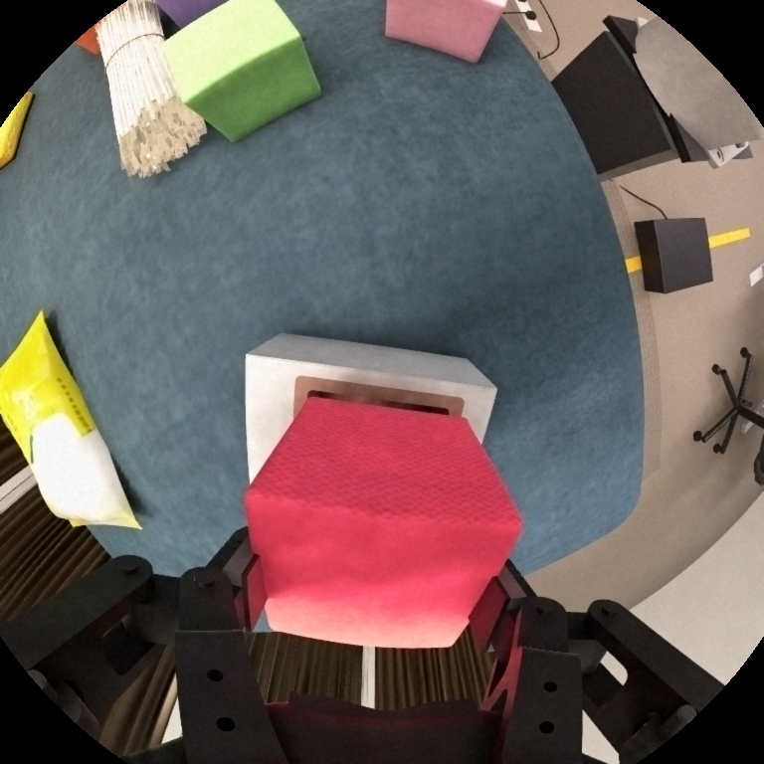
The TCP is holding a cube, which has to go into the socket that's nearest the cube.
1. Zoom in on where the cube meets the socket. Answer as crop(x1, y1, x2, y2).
crop(250, 280, 700, 730)
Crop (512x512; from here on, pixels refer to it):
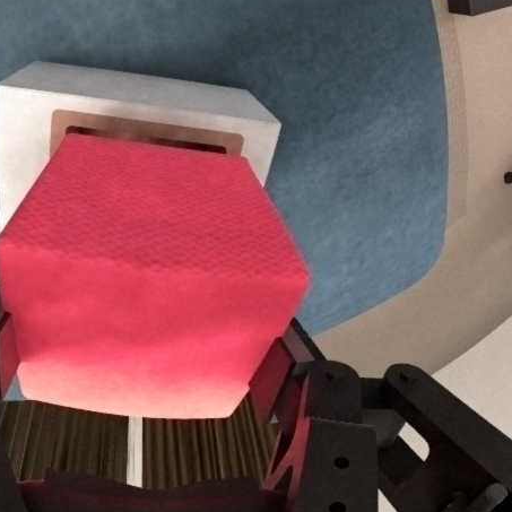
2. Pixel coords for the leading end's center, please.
(146, 220)
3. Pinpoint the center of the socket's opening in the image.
(137, 206)
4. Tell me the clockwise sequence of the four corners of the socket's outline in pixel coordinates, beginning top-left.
(65, 124), (228, 146), (195, 268), (60, 253)
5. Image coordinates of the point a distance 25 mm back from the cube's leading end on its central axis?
(144, 259)
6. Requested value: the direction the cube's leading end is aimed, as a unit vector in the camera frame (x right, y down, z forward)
[0.01, -0.30, 0.95]
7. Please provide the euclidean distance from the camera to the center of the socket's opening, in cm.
17.0 cm
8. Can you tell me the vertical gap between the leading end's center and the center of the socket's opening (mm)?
20.0
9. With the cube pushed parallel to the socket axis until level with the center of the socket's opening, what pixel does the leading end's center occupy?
(146, 196)
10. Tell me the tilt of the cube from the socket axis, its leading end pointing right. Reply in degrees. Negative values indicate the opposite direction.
1
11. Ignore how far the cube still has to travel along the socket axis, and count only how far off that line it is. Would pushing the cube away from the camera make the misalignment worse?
No
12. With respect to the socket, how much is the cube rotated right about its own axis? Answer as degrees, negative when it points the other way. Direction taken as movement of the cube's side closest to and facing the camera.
0
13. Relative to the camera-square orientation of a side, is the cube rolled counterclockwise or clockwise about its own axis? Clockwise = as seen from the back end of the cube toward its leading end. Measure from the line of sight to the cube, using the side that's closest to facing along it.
clockwise
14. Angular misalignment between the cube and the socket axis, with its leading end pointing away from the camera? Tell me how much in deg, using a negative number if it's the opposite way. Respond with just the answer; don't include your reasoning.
1
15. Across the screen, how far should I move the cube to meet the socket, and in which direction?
4.0 mm to the left
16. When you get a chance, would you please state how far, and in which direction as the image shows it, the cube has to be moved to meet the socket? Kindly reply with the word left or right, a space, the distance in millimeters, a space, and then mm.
left 4.0 mm
